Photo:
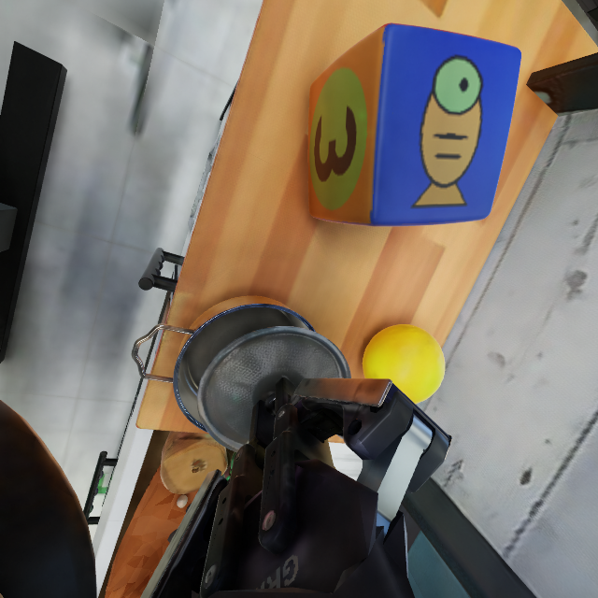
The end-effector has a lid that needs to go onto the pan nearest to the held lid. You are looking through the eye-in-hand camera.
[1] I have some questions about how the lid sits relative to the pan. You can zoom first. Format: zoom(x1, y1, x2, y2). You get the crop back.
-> zoom(70, 160, 440, 530)
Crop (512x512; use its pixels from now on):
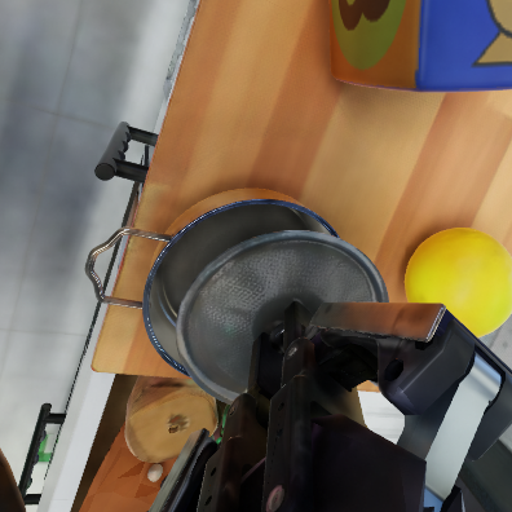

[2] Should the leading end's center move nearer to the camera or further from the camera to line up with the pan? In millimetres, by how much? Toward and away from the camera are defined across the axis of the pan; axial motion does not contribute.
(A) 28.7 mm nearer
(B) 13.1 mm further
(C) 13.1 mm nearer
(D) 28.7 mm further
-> C

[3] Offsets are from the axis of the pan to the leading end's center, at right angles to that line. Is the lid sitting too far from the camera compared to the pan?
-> Yes

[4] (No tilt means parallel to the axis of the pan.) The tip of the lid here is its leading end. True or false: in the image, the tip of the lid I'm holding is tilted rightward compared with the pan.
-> True

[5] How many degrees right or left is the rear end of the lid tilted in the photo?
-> 8.0° left.
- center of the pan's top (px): [255, 298]
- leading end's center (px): [287, 325]
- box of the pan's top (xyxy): [141, 199, 350, 386]
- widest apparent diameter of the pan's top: 217 px
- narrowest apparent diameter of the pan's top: 177 px
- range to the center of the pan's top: 20.9 cm
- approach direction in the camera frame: [-0.34, -0.31, 0.89]
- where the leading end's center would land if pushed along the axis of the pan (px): [280, 311]
